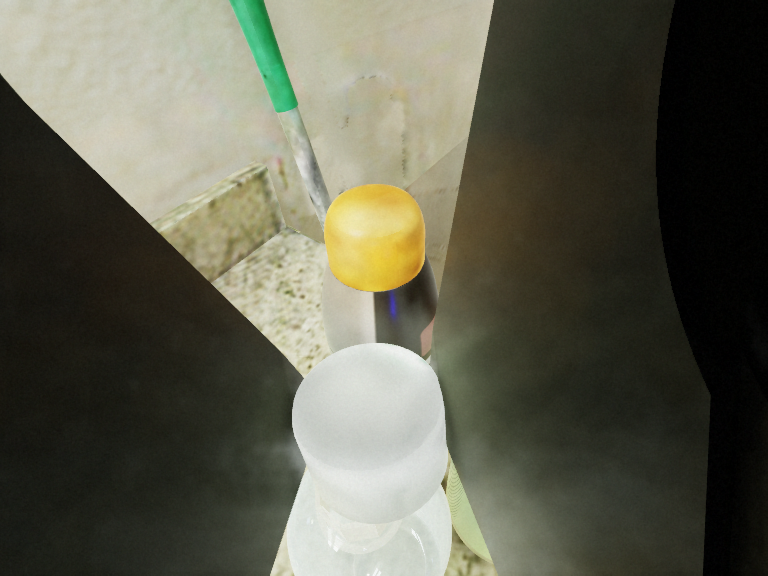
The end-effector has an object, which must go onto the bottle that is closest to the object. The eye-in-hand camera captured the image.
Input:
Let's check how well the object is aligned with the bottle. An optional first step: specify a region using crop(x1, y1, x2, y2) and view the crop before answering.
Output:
crop(220, 296, 500, 576)
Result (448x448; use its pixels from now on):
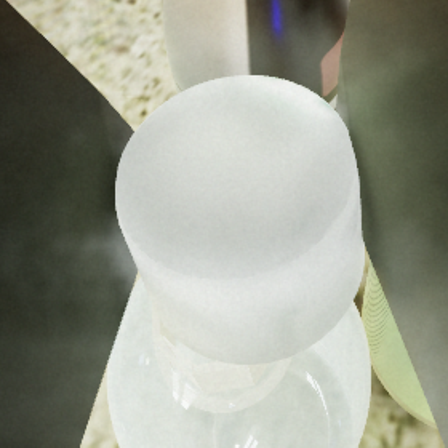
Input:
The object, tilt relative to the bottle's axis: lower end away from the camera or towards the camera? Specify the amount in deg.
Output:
11° towards
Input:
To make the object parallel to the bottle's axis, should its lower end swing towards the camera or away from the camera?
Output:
Away
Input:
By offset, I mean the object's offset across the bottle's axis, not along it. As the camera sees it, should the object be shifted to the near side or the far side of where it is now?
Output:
the far side
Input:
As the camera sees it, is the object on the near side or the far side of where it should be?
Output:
the near side
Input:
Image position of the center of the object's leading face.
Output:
(254, 248)
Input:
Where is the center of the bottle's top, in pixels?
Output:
(214, 299)
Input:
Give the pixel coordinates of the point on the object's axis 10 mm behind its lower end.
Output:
(244, 204)
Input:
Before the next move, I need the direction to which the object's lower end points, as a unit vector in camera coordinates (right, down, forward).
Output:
[0.12, 0.78, 0.61]
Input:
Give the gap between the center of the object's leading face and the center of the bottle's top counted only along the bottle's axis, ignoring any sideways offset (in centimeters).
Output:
3.3
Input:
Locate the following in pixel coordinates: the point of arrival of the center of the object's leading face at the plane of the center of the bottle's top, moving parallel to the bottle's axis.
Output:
(268, 318)
